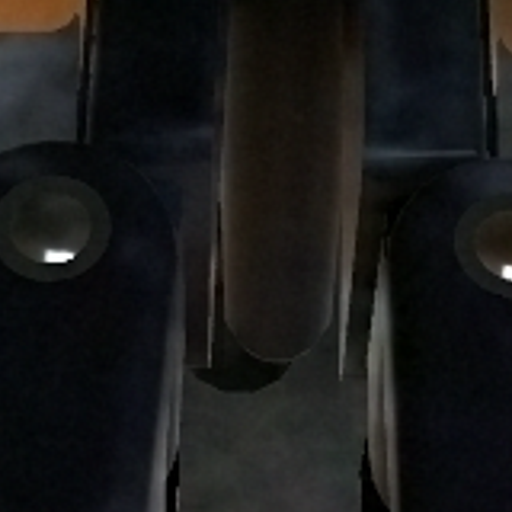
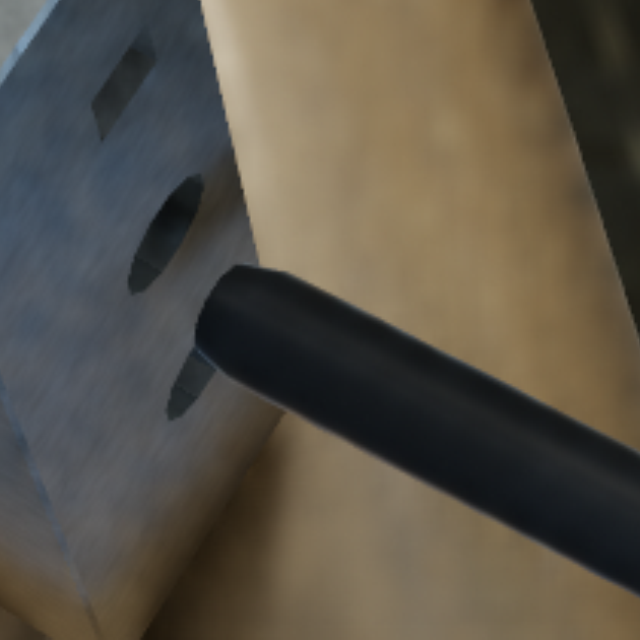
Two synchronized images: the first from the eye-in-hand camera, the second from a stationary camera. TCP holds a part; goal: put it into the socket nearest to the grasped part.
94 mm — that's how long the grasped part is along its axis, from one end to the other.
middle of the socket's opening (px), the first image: (238, 341)
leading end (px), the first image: (277, 322)
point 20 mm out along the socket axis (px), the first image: (239, 243)
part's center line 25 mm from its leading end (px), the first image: (280, 220)
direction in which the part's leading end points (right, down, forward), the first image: [-0.04, 0.51, 0.86]
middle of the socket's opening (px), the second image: (165, 234)
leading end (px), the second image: (222, 307)
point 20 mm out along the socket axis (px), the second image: (353, 341)
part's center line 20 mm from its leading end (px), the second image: (411, 406)
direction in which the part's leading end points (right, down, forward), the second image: [-0.80, -0.40, 0.45]
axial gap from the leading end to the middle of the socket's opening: 8.9 mm
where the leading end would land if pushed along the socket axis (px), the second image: (138, 259)
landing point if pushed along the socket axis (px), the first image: (275, 363)

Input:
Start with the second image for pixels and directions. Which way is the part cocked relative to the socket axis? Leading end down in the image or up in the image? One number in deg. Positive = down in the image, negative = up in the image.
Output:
2.3

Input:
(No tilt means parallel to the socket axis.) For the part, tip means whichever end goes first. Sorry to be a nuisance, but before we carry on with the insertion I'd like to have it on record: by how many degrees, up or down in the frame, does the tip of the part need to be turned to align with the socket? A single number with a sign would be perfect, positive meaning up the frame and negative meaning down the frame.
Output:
+2.3°

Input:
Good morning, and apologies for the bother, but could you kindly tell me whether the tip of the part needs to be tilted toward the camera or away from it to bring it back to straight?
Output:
Toward

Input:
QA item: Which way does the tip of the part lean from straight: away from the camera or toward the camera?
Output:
The tip leans 7.0° away from the camera.

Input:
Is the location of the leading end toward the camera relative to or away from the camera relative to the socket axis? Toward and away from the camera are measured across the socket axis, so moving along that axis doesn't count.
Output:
toward
